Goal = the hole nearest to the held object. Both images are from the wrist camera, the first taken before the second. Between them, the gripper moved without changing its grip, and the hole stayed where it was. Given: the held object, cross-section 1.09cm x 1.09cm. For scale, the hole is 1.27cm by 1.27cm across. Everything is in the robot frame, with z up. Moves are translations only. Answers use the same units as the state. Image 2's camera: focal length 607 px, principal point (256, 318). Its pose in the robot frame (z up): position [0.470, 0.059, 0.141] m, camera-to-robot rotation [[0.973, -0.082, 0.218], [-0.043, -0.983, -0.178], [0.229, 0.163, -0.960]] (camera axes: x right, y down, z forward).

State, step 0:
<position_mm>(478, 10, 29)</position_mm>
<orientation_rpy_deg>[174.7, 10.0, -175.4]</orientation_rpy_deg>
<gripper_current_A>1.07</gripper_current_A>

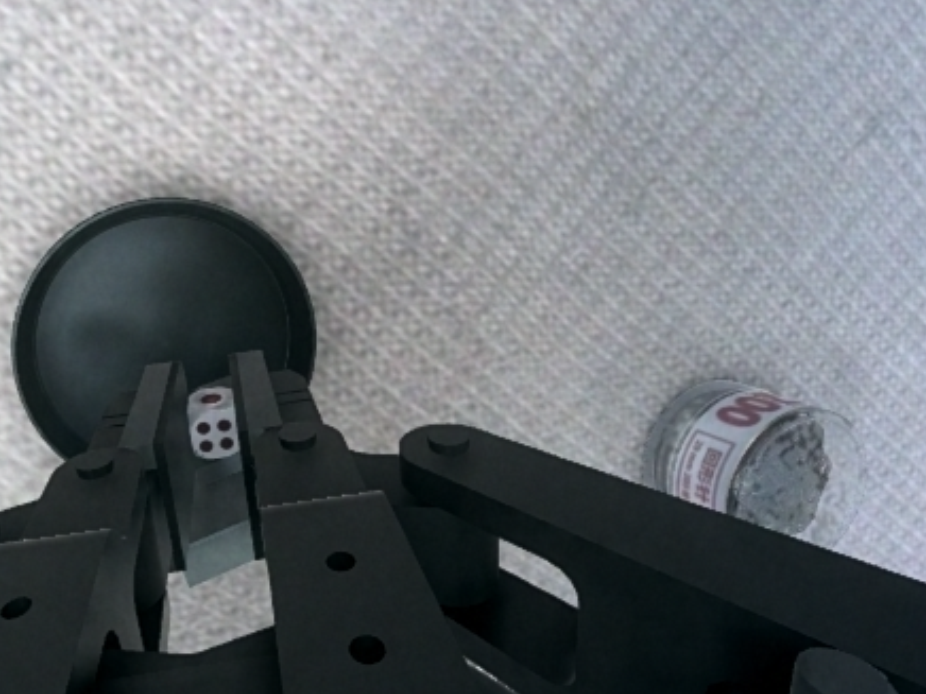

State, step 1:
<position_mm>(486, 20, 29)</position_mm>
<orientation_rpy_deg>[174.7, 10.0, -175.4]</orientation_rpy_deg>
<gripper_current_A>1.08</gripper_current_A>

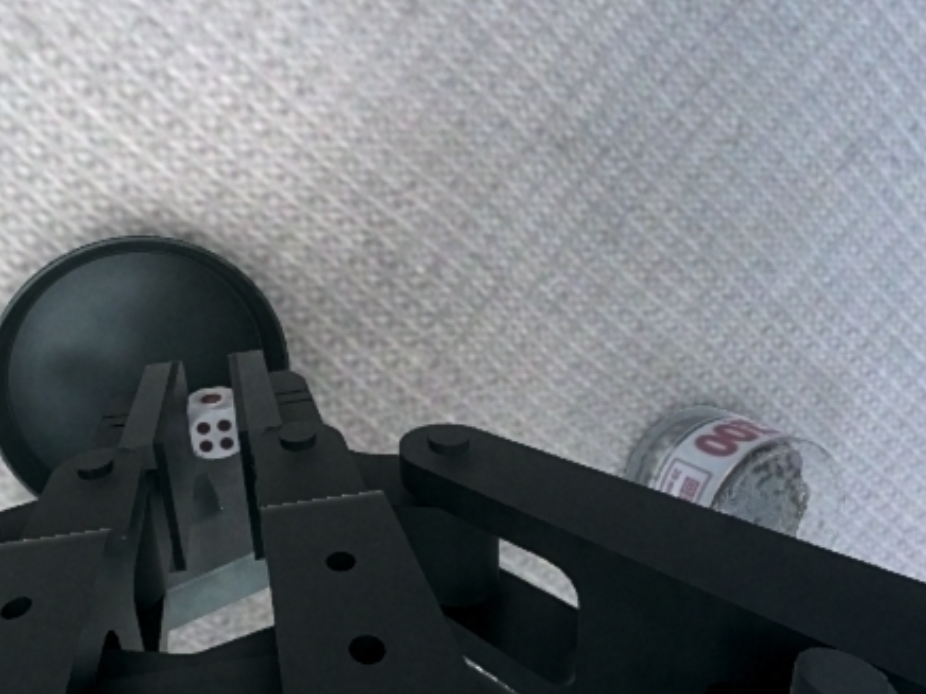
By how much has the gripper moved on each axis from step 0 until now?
(8, 10, 0)
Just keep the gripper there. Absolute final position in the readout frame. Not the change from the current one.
(486, 20, 29)
